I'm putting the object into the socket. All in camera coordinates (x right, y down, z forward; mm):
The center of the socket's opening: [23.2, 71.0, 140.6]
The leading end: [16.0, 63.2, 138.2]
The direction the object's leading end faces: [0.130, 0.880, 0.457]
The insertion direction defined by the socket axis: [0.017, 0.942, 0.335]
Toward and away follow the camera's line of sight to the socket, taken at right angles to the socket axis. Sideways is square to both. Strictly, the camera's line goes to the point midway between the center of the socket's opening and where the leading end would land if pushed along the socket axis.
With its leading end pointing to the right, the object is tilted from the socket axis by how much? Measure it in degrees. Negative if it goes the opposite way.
5

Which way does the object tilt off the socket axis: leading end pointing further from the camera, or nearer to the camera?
Further

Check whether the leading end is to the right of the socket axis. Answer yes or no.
No
